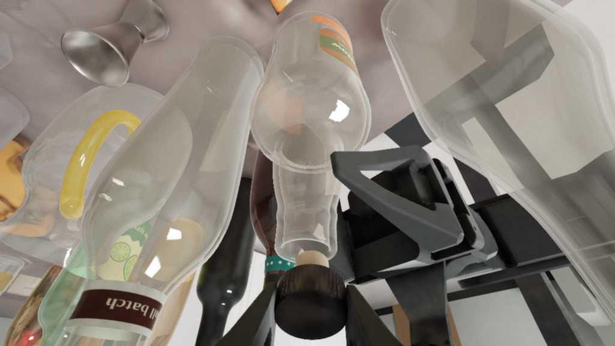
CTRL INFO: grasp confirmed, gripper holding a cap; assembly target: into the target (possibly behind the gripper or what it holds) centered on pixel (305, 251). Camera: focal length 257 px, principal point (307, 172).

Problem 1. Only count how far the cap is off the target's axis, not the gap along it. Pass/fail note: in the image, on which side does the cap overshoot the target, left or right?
Right
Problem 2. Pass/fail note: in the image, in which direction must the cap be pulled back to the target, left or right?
Left
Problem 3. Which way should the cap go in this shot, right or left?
It should go left.
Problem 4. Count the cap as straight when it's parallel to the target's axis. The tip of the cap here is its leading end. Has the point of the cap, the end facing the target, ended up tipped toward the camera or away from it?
Away from it
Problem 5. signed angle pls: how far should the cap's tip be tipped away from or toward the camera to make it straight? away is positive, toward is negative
-23.1°
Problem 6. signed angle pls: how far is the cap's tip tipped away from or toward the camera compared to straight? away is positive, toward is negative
+23.1°
